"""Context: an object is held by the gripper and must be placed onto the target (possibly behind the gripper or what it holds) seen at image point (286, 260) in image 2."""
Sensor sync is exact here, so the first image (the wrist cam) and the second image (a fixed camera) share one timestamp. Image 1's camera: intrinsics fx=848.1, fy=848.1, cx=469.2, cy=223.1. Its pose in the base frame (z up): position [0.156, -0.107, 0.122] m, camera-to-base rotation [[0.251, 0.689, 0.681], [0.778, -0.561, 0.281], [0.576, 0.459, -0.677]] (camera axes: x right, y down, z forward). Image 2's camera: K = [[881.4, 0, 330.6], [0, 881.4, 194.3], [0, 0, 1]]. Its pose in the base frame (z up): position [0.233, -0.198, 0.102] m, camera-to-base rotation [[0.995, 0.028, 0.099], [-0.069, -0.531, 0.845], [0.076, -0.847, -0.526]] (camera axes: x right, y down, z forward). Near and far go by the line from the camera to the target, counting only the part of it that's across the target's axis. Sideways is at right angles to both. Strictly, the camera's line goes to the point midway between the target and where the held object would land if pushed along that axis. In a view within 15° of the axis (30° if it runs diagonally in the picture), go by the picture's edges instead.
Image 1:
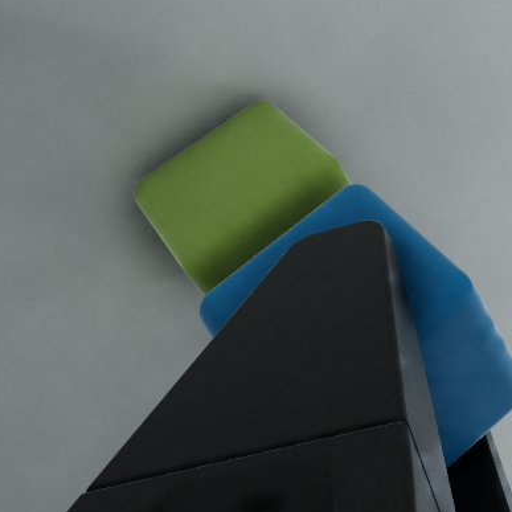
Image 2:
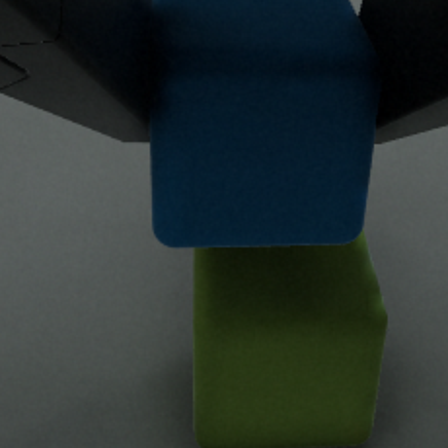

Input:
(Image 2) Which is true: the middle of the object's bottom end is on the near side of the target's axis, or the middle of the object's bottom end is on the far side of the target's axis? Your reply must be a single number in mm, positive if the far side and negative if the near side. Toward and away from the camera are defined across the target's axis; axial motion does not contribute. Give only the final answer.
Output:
-1.6
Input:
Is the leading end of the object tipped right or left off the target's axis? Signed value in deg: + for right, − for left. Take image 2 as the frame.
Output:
-0.6
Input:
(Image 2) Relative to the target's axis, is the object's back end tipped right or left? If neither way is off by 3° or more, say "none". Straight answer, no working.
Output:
none
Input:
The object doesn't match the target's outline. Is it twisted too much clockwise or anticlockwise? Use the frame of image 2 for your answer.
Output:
anticlockwise
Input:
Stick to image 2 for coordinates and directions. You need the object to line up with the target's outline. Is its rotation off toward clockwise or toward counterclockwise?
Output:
It's off toward counterclockwise.
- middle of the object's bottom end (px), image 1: (318, 293)
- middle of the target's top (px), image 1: (304, 271)
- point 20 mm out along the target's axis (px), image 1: (372, 347)
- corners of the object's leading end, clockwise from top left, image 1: (186, 299), (352, 171), (424, 288), (287, 402)
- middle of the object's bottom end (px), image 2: (252, 198)
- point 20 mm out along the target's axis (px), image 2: (294, 138)
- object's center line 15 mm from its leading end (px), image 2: (256, 99)
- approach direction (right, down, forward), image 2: [-0.08, 0.85, 0.53]
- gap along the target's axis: 11.2 mm
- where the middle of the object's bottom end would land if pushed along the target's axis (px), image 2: (249, 264)
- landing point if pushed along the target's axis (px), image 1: (282, 252)
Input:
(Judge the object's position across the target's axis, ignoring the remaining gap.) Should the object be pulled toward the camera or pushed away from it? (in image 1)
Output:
pushed
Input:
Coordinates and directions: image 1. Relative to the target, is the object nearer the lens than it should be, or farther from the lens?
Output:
Nearer
